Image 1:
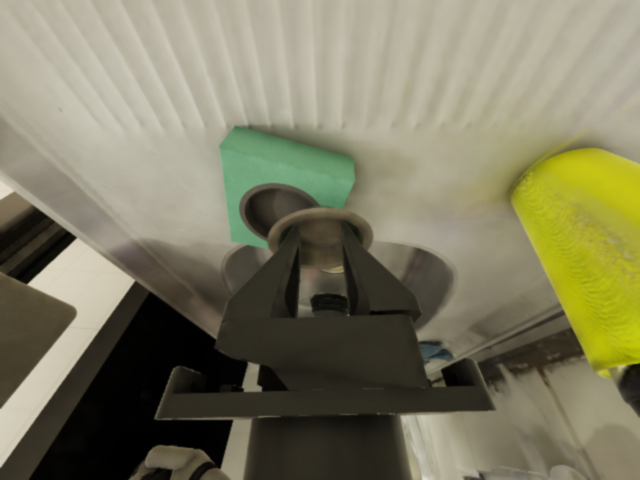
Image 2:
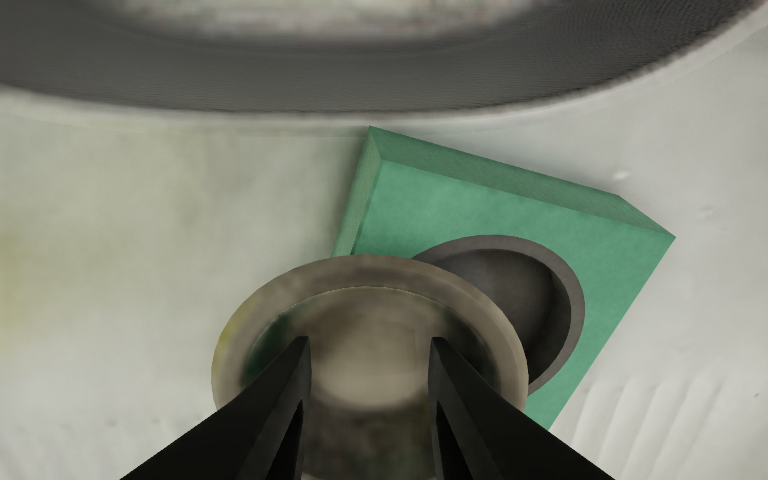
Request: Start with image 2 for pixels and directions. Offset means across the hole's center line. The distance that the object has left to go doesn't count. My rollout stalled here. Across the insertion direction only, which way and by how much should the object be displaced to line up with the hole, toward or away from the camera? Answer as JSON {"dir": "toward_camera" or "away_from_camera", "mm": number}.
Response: {"dir": "away_from_camera", "mm": 8.5}

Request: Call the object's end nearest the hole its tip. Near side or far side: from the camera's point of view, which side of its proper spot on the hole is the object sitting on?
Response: Near side

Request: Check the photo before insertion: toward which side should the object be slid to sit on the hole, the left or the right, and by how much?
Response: The right, 26.0 mm

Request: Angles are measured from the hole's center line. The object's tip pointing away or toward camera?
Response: away

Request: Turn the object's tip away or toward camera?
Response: toward

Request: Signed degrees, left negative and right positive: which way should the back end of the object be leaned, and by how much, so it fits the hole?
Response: +5°
